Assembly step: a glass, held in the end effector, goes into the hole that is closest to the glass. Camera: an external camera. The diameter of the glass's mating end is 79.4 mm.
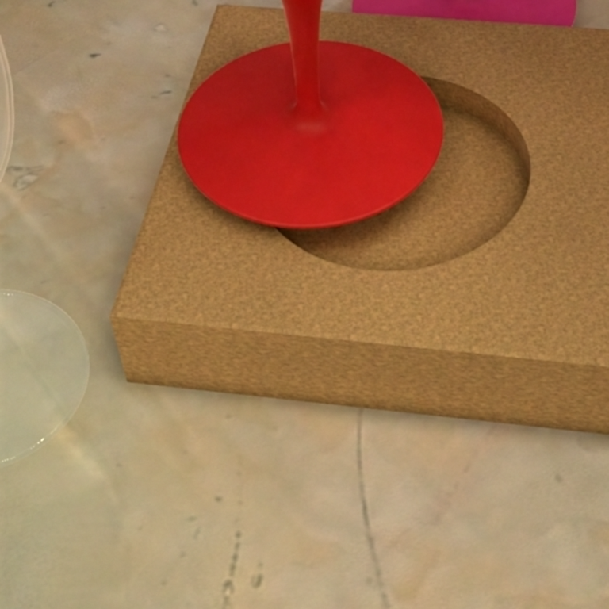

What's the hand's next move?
Move the glass 23.4 mm to the right and 11.9 mm nearer to the camera. Then push it straight in.
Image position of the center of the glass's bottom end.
(310, 131)
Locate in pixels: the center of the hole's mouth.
(391, 167)
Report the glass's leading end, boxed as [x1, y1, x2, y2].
[178, 43, 443, 230]
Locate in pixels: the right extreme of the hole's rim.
(529, 157)
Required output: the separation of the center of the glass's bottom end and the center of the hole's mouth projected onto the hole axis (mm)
5.3
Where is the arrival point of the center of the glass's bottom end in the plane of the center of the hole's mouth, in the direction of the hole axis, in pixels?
(311, 144)
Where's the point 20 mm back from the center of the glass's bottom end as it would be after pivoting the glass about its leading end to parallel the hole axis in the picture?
(305, 81)
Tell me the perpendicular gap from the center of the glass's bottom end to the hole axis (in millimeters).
26.3
